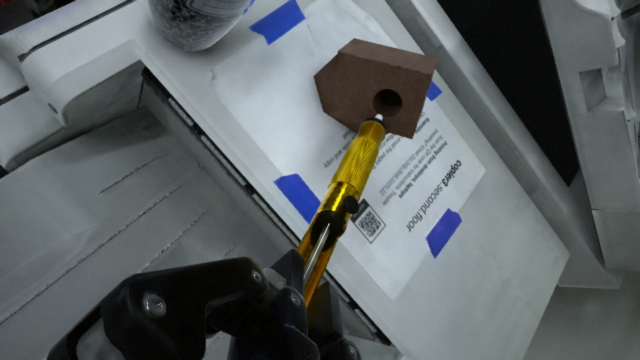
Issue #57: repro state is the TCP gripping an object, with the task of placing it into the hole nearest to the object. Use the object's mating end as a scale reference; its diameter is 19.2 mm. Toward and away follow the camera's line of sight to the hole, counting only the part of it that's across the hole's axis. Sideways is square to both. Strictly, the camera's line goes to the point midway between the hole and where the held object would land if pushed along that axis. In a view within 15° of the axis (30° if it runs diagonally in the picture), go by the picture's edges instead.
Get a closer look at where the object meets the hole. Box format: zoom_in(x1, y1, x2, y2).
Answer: zoom_in(330, 60, 450, 180)
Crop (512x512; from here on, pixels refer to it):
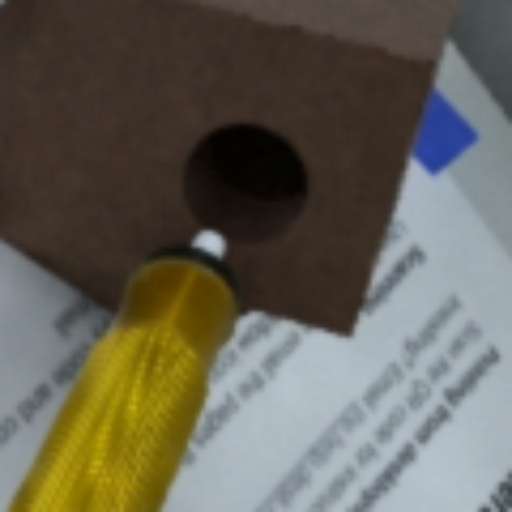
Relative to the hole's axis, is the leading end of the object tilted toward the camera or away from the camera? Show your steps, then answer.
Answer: Leading end at (210,243)
50 mm back along its center line: (139,394)
If it were straight, that would be at (141,362)
The difference has a component of 30.4 px away from the camera
At about 5.59 px/mm, that's 30.4 / 5.59 = 5.4 mm
Its rear end leans asin(5.4 / 50) = 6° that way, so its leading end points toward the camera
Final answer: toward
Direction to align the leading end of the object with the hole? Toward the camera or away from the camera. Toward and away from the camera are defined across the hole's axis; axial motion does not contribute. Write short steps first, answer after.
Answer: Leading end at (210,243), hole at (244,185)
Gap along the axis ≈ 9.8 mm
Pushed straight in, it lands at (221,224)
Its miss has a component of 45.1 px away from the camera
Scale that way ≈ 5.18 px/mm
Offset = 45.1 / 5.18 = 8.7 mm
Final answer: toward
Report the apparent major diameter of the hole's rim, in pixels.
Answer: 126 px
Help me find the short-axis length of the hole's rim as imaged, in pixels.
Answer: 119 px
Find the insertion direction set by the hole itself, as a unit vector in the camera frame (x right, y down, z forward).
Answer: [0.33, -0.49, 0.80]
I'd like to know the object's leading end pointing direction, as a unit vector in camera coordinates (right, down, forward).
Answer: [0.33, -0.59, 0.74]
